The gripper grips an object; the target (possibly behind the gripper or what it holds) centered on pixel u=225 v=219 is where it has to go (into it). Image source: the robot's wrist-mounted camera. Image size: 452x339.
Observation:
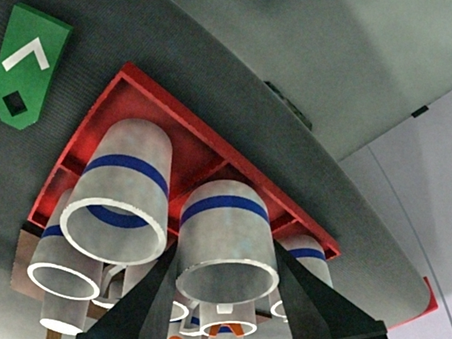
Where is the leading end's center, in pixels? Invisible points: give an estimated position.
(223, 206)

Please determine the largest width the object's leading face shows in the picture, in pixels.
74 px

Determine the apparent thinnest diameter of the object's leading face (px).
50 px

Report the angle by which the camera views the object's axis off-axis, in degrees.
48 deg

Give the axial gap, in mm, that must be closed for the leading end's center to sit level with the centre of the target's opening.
4.9 mm

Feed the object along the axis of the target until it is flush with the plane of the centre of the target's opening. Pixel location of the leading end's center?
(223, 201)

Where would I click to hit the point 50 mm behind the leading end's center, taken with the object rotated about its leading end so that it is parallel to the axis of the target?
(226, 273)

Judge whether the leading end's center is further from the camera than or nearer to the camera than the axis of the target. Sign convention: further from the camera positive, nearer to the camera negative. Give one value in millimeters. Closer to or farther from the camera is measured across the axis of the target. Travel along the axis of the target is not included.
-19.4

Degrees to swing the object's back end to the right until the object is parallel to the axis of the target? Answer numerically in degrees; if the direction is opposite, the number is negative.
0

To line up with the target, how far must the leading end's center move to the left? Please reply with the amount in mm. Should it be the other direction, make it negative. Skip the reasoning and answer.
-1.2

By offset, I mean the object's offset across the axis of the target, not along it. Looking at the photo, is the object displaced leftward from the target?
Yes
